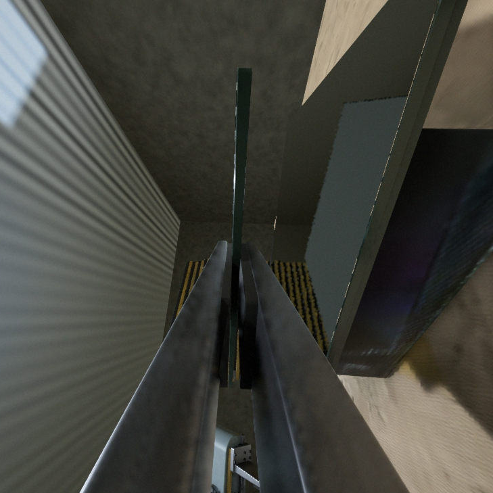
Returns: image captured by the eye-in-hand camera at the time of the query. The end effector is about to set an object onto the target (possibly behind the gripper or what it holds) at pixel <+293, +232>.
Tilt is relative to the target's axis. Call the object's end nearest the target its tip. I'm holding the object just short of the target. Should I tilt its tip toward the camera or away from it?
Toward the camera.

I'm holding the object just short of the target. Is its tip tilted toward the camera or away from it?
Away from the camera.

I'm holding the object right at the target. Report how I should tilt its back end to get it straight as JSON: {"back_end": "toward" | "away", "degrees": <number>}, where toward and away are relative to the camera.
{"back_end": "away", "degrees": 3}

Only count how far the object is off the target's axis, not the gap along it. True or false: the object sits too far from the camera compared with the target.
True

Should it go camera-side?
Yes.
